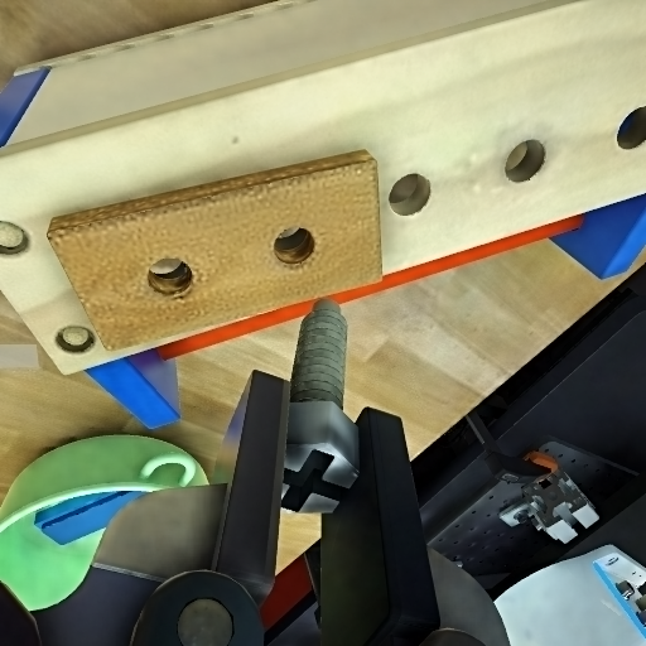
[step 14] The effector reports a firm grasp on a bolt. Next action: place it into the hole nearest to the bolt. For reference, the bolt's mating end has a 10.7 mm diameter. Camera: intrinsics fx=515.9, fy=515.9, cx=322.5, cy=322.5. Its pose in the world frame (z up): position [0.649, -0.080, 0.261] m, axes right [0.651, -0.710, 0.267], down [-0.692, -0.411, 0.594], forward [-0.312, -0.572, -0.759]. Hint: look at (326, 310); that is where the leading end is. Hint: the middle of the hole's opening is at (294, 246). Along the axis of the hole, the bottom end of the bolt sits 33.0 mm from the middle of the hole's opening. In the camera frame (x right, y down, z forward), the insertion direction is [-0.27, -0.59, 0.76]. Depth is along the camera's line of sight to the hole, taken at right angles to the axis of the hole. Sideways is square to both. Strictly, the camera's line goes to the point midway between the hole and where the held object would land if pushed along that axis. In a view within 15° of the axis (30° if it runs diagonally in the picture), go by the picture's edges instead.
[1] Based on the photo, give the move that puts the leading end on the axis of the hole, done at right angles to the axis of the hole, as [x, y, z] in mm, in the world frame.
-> [-0.5, 0.0, 0.0]
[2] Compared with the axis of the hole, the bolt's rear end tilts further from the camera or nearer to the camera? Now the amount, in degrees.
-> nearer, 10°
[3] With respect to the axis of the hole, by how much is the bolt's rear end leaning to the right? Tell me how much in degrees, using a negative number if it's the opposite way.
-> -17
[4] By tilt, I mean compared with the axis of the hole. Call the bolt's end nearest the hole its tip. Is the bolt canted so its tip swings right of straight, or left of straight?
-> Right
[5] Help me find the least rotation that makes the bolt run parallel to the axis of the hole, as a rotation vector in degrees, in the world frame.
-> [17, 11, 0]
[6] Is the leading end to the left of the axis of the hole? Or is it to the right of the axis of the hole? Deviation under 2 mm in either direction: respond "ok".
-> ok
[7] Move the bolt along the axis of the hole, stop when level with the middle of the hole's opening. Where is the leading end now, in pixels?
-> (295, 245)
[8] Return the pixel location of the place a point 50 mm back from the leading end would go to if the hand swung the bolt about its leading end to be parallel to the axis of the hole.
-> (405, 477)
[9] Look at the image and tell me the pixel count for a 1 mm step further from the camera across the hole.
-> 2.9
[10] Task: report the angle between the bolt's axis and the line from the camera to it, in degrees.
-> 34°
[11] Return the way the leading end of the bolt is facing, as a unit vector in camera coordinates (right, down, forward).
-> [0.07, -0.57, 0.82]
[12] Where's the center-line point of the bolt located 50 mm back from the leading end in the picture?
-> (305, 476)
